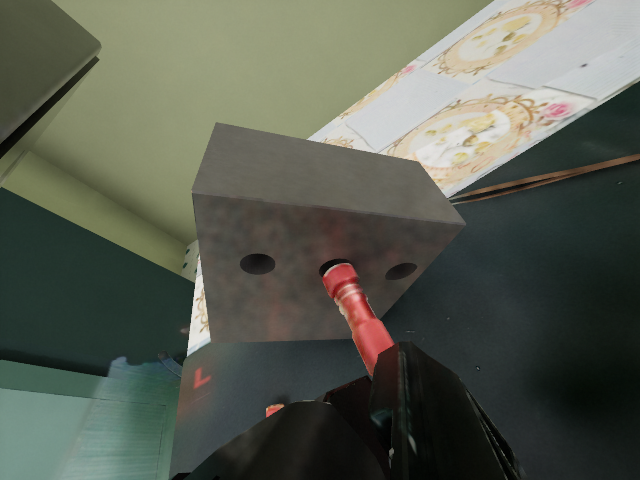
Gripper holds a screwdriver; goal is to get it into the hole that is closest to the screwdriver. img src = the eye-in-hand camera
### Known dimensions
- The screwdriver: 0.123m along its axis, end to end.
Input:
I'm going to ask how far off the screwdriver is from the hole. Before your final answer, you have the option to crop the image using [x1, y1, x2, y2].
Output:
[250, 230, 420, 400]
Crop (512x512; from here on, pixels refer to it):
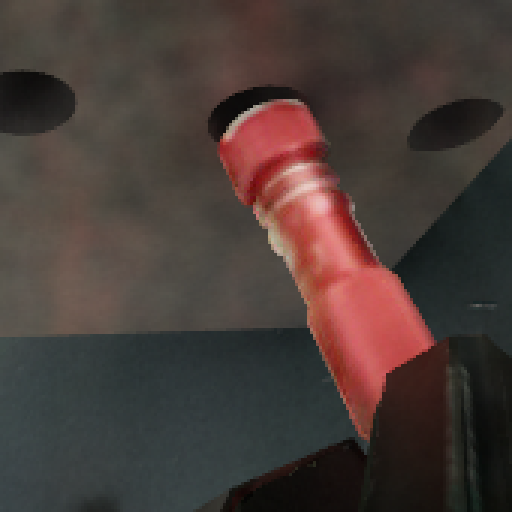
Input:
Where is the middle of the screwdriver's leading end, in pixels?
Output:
[259, 125]
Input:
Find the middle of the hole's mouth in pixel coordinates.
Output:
[256, 115]
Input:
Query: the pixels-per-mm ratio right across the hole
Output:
6.3
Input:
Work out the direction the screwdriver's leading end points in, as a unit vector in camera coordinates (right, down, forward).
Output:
[-0.36, -0.67, 0.65]
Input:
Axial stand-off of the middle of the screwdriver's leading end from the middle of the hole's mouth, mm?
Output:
2.1 mm
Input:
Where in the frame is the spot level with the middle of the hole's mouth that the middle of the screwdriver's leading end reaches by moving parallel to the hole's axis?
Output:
[257, 115]
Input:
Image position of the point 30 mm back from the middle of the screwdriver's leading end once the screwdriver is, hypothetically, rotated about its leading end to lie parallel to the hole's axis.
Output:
[299, 313]
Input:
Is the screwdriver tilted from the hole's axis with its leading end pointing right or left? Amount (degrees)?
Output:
Left, 13°
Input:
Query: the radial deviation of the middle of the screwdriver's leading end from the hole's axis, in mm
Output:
0.3 mm
